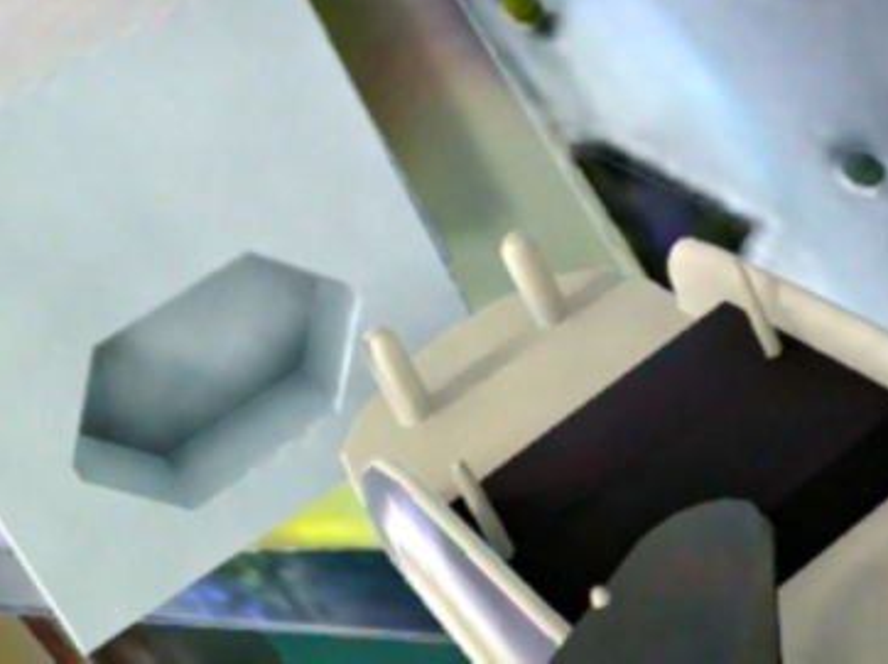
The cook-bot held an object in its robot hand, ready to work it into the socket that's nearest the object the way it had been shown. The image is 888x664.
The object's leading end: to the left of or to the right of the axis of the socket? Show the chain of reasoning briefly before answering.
Leading end at (447, 341), socket at (220, 381)
Gap along the axis ≈ 17.3 mm
Pushed straight in, it lands at (379, 276)
Its miss has a component of 162.6 px to the right
Scale that way ≈ 10.69 px/mm
Offset = 162.6 / 10.69 = 15.2 mm
Answer: Right

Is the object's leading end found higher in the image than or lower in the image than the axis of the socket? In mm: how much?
Higher, 7.7 mm

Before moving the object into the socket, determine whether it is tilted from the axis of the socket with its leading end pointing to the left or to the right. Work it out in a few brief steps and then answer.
Leading end at (447, 341)
50 mm back along its center line: (793, 608)
If it were straight, that would be at (758, 633)
The difference has a component of 36.4 px to the right
At about 14.98 px/mm, that's 36.4 / 14.98 = 2.4 mm
Its back end leans asin(2.4 / 50) = 3° that way, so its leading end points to the left
Answer: Left

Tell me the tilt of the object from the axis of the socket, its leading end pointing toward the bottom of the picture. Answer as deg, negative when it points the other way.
1

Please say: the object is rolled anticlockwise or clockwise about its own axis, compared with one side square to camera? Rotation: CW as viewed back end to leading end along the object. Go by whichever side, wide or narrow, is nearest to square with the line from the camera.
Clockwise
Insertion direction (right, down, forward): [-0.40, -0.15, 0.91]
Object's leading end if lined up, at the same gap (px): (274, 458)
